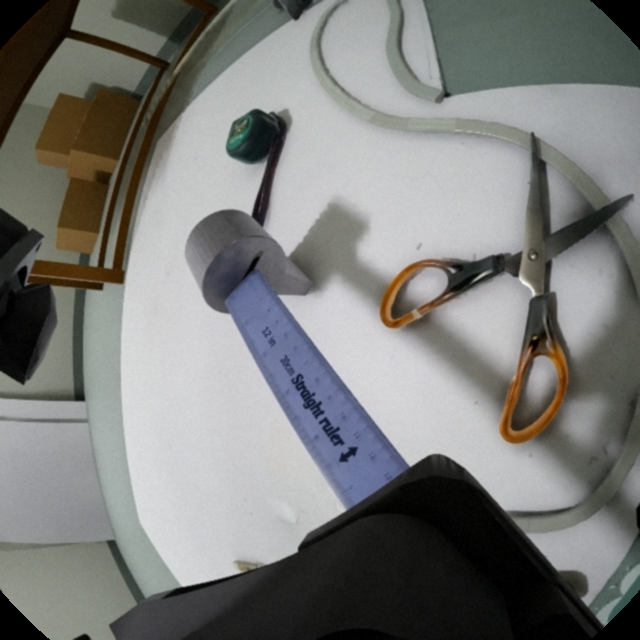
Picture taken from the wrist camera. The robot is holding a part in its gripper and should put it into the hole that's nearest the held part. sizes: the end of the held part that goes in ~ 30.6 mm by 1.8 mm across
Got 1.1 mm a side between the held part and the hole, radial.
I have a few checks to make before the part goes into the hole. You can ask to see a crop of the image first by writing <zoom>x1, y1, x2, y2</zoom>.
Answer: <zoom>120, 170, 350, 400</zoom>
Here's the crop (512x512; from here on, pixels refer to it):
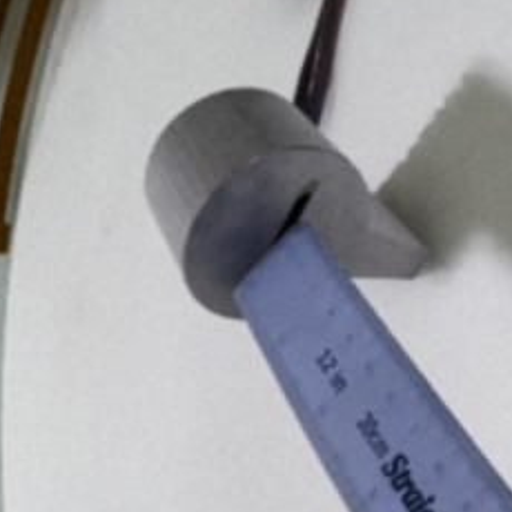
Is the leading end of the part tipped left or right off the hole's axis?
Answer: right
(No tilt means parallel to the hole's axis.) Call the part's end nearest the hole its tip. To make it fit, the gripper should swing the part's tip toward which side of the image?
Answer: Left
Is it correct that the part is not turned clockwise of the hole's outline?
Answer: No
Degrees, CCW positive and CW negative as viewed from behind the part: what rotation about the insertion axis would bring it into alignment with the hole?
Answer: 20°
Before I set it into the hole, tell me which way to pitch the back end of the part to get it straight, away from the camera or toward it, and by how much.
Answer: Away from the camera by 5°
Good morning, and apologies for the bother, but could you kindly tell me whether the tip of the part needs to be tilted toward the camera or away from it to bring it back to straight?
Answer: Toward
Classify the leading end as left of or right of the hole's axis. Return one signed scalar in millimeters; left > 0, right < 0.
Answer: 5.7
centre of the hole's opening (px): x=281, y=240
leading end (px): x=266, y=255
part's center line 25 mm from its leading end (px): x=298, y=307
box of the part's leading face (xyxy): [234, 217, 301, 292]
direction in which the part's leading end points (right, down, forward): [-0.52, -0.62, 0.59]
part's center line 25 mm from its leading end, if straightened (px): x=305, y=310
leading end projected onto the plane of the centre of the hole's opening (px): x=265, y=253
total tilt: 6°
